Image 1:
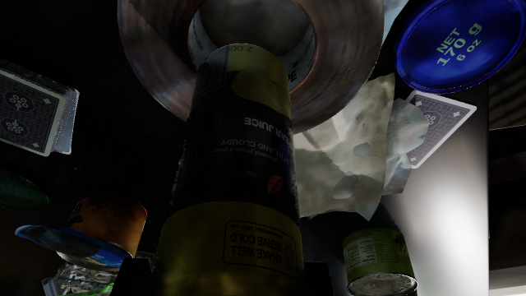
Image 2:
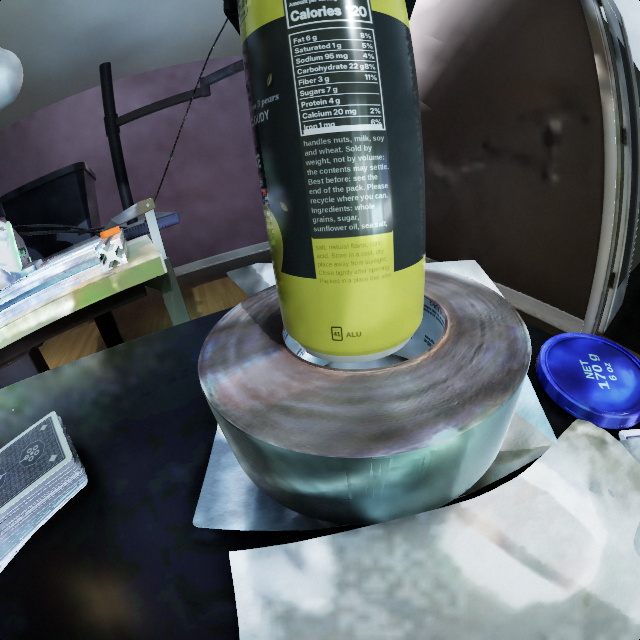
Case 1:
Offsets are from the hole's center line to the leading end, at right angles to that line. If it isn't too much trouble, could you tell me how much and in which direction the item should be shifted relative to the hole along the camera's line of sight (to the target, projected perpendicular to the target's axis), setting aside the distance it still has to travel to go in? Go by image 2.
16 mm away from the camera
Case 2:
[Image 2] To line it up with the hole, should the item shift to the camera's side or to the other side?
the other side
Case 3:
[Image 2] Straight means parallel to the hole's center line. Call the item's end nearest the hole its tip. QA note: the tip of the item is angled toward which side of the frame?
Left
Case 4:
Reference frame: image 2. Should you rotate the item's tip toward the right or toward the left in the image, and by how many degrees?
Toward the right, 2°
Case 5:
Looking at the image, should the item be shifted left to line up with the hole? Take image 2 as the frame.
No
